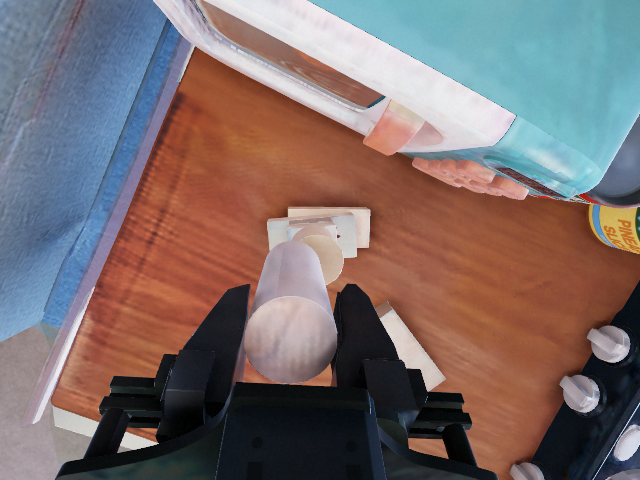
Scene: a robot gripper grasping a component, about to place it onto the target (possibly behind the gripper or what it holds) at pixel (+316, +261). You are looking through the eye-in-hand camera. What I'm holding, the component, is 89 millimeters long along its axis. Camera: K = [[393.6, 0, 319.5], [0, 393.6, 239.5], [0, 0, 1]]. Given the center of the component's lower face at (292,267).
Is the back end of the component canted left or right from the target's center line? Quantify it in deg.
Left, 1°

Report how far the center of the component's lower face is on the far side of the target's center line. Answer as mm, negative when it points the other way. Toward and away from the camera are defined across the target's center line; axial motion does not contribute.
0.4

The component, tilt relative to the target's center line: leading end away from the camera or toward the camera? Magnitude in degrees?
Away, 1°

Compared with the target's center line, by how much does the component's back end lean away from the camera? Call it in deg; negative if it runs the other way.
-1
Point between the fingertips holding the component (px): (292,301)
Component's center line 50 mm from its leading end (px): (291,299)
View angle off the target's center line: 15°
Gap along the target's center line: 3.5 mm
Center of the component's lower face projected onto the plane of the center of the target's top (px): (292,266)
